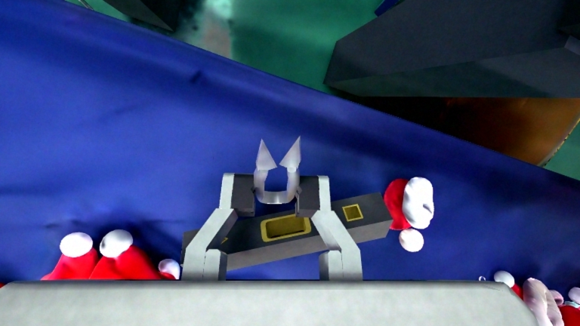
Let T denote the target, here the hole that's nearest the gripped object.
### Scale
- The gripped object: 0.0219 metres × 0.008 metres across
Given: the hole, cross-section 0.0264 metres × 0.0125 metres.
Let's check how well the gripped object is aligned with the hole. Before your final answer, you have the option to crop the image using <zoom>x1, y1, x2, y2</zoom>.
<zoom>200, 70, 380, 250</zoom>
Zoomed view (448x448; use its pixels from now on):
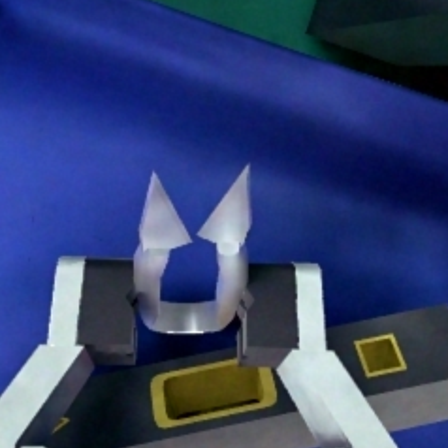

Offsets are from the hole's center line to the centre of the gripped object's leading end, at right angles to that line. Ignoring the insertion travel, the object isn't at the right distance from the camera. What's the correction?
Bring it closer to the camera.

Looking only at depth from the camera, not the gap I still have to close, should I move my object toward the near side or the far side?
Toward the near side.

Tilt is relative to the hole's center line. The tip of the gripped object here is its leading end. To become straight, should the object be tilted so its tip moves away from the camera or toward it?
It should be tilted so its tip moves toward the camera.

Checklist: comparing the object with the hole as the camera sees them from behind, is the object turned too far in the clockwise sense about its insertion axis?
Yes

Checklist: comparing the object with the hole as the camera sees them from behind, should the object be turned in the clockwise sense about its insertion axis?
No

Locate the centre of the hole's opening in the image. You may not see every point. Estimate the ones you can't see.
(212, 389)

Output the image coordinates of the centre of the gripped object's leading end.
(186, 318)

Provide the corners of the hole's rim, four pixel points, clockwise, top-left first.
(161, 379), (256, 359), (266, 401), (167, 422)

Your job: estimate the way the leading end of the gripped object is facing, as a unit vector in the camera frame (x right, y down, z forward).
[-0.08, 0.31, 0.95]

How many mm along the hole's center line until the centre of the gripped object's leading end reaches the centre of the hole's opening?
15.9 mm

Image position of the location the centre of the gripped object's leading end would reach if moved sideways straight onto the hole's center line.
(206, 361)

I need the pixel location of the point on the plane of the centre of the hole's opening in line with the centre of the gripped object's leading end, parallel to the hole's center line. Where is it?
(193, 348)
